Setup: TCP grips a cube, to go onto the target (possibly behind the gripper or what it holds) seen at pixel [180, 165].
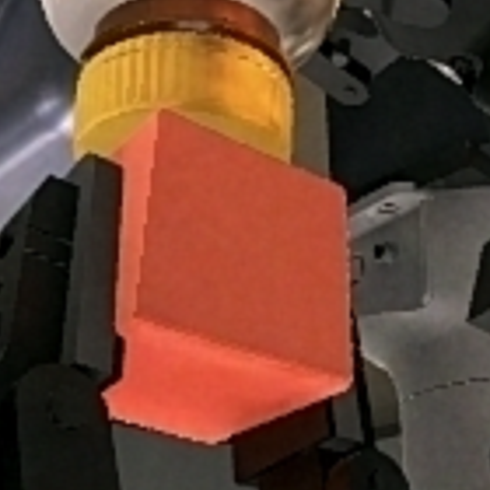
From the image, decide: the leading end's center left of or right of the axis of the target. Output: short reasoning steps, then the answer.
Leading end at (196, 197), target at (180, 165)
Gap along the axis ≈ 8.6 mm
Pushed straight on, it lands at (198, 152)
Its miss has a component of 17.1 px right
Scale that way ≈ 5.81 px/mm
Offset = 17.1 / 5.81 = 2.9 mm
Answer: right
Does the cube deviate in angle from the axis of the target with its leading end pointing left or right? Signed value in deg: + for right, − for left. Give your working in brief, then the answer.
Leading end at (196, 197)
30 mm back along its center line: (182, 364)
If it were straight, that would be at (189, 372)
The difference has a component of 6.9 px left
At about 6.82 px/mm, that's 6.9 / 6.82 = 1.0 mm
Its rear end leans asin(1.0 / 30) = 2° that way, so its leading end points right
Answer: 2
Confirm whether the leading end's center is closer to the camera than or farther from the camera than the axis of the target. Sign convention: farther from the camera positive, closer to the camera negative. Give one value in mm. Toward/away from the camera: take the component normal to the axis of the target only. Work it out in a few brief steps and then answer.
Leading end at (196, 197), target at (180, 165)
Gap along the axis ≈ 8.6 mm
Pushed straight on, it lands at (198, 152)
Its miss has a component of 13.6 px closer to the camera
Scale that way ≈ 2.78 px/mm
Offset = 13.6 / 2.78 = 4.9 mm
Answer: -4.9
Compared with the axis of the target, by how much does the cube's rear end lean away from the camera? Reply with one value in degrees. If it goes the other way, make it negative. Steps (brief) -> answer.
Leading end at (196, 197)
30 mm back along its center line: (182, 364)
If it were straight, that would be at (189, 372)
The difference has a component of 6.4 px closer to the camera
At about 1.71 px/mm, that's 6.4 / 1.71 = 3.7 mm
Its rear end leans asin(3.7 / 30) = 7° that way, so its leading end points farther from the camera
Answer: -7
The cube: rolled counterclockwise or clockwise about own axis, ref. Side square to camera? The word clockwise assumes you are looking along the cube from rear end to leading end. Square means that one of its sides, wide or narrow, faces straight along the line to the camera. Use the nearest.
clockwise
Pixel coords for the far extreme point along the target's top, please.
(179, 211)
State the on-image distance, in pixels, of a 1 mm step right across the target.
5.7
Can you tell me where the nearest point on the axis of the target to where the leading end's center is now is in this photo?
(178, 209)
